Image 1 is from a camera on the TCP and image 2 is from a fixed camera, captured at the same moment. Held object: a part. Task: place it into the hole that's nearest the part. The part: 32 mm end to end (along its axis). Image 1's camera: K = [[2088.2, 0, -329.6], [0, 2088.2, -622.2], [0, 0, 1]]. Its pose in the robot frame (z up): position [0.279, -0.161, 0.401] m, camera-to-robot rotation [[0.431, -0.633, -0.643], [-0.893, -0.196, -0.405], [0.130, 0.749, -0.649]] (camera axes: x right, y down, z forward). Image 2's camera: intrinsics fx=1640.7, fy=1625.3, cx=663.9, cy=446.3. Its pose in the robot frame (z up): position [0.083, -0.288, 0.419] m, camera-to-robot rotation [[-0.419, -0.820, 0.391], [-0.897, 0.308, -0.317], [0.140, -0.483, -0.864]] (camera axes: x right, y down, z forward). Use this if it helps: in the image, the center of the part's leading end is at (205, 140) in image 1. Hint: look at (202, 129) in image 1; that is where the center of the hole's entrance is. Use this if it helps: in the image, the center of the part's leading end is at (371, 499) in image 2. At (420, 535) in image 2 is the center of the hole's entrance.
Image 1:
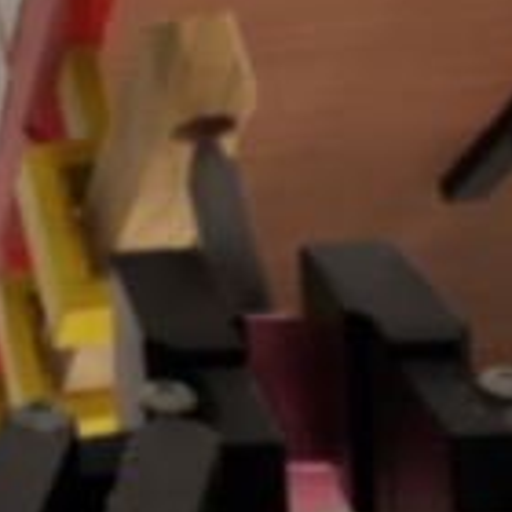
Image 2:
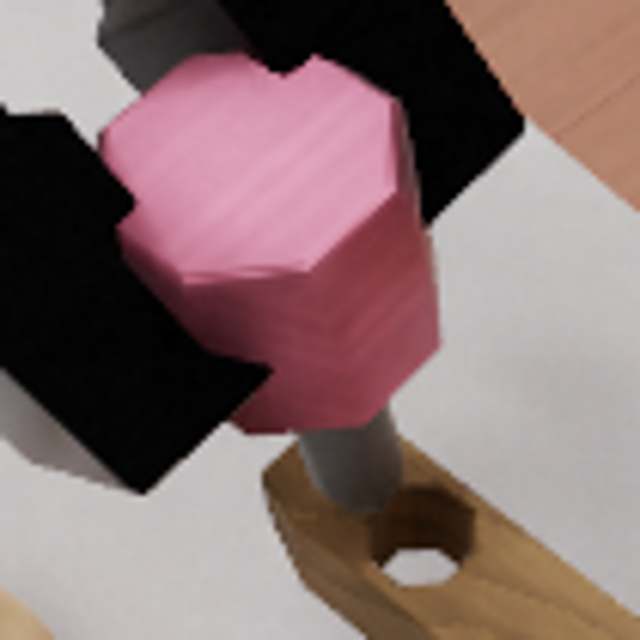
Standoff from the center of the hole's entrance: 2.2 mm
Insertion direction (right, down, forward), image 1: [-0.13, -0.75, 0.65]

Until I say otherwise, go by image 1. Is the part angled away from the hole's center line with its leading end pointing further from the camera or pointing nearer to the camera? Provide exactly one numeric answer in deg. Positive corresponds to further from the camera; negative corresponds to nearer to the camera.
8

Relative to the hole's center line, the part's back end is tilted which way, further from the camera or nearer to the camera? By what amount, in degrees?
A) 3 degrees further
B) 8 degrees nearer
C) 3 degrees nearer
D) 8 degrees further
B

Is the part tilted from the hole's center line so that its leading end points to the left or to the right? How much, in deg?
4 degrees right
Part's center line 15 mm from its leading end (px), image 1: (240, 297)
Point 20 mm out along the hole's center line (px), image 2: (425, 359)
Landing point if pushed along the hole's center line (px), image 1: (198, 118)
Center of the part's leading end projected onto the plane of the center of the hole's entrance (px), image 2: (371, 515)

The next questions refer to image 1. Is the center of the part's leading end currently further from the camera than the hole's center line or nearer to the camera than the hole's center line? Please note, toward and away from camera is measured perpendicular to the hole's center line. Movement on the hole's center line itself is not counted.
Nearer

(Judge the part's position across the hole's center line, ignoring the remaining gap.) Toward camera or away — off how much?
3.2 mm toward the camera.

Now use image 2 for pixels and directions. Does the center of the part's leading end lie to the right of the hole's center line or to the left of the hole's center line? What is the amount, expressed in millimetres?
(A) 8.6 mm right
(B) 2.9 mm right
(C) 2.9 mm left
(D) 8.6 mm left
C

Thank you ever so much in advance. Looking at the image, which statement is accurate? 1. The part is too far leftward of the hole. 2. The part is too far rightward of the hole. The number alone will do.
1
